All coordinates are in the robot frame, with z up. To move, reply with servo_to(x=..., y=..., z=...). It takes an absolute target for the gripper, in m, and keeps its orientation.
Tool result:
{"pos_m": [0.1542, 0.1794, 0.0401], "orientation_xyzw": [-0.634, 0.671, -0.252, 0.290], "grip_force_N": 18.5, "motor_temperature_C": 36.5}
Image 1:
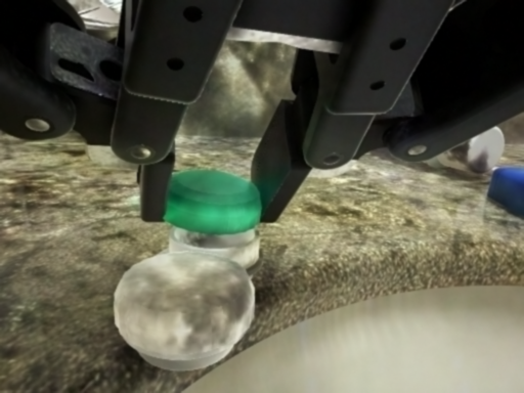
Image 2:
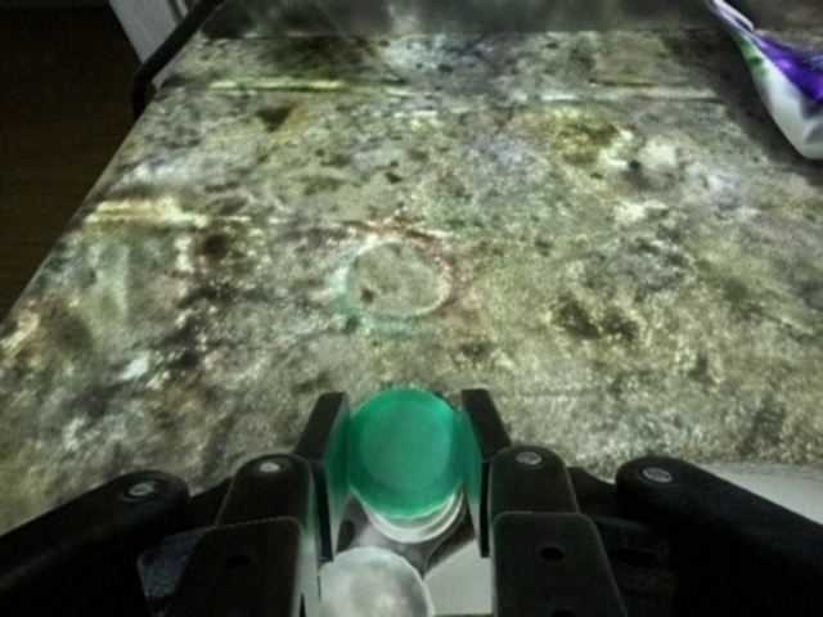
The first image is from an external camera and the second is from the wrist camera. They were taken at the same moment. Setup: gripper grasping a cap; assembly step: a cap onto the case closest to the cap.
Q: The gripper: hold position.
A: servo_to(x=0.1542, y=0.1794, z=0.0401)
